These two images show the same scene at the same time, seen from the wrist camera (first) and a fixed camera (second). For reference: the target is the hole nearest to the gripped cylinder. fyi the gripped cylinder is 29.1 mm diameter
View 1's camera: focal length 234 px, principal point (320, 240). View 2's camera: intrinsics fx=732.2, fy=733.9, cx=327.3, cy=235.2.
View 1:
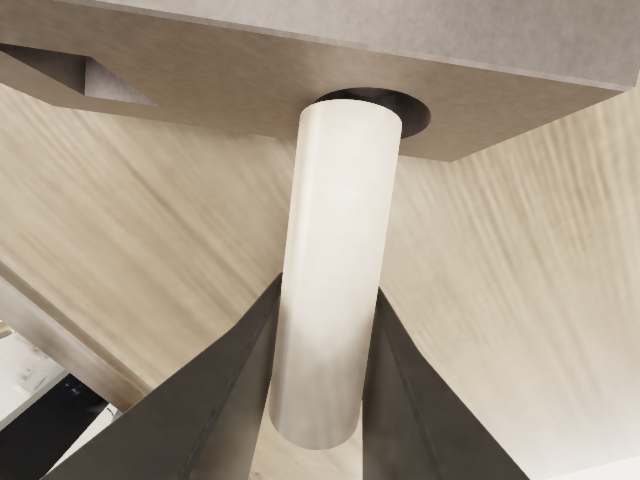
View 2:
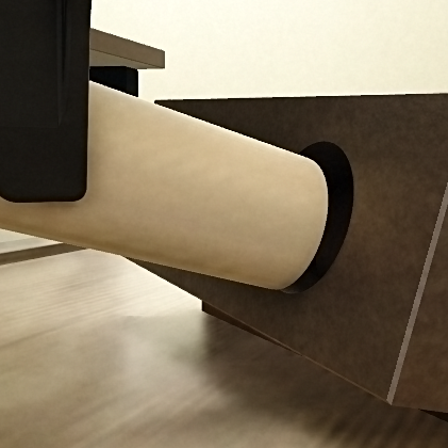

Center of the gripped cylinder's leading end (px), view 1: (349, 125)
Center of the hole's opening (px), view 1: (367, 120)
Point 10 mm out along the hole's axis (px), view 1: (362, 157)
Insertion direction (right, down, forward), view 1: [0.13, -0.99, -0.09]
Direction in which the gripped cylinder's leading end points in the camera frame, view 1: [0.12, -0.99, -0.09]
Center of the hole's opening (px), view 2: (304, 216)
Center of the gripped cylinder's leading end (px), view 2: (287, 223)
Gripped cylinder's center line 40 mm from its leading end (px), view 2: (108, 171)
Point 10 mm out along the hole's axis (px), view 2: (264, 204)
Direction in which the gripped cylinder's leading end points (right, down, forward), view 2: [0.79, 0.23, 0.56]
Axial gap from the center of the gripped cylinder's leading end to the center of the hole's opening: 0.9 mm
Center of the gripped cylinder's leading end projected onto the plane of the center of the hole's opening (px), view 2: (290, 224)
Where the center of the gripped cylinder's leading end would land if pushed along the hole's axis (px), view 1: (350, 121)

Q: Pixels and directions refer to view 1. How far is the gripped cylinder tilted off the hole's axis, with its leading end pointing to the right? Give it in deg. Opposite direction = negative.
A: 0
